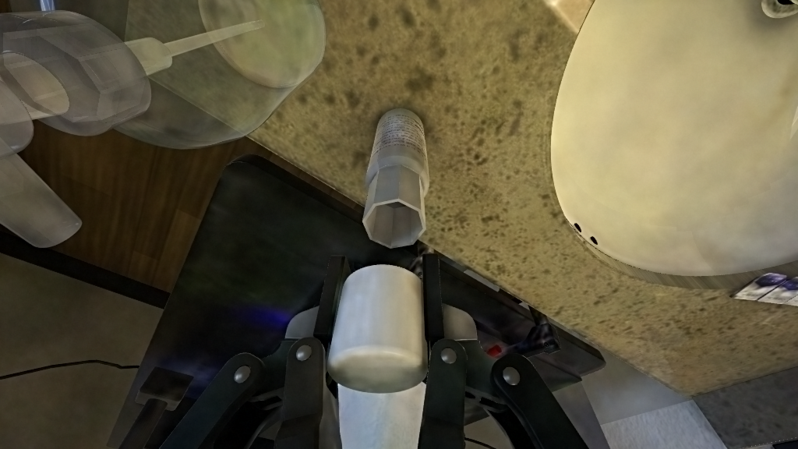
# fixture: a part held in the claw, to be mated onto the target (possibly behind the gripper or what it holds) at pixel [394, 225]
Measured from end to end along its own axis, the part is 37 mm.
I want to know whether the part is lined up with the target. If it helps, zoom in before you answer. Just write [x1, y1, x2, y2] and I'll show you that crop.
[290, 159, 580, 449]
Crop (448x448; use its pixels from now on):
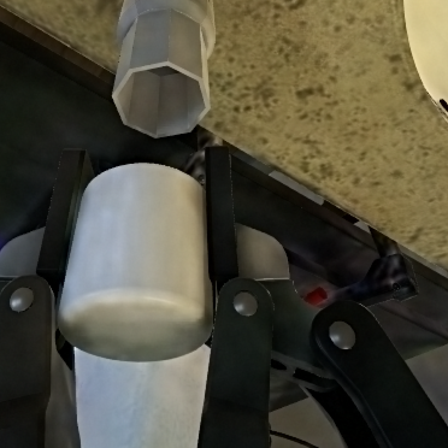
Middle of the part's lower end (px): (146, 201)
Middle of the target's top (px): (161, 102)
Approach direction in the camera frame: [0.03, -0.62, 0.78]
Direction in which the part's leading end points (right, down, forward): [0.01, -0.64, 0.77]
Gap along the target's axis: 25.2 mm
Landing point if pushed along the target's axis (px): (151, 139)
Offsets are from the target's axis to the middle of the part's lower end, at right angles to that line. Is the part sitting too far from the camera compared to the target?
Yes
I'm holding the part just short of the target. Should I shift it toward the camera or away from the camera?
I should shift it toward the camera.
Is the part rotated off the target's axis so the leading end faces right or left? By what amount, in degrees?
1 degree left
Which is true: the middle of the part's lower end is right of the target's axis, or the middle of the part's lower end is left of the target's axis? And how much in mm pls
2.3 mm left
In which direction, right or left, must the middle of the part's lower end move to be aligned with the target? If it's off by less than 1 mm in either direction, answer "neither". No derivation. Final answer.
Right
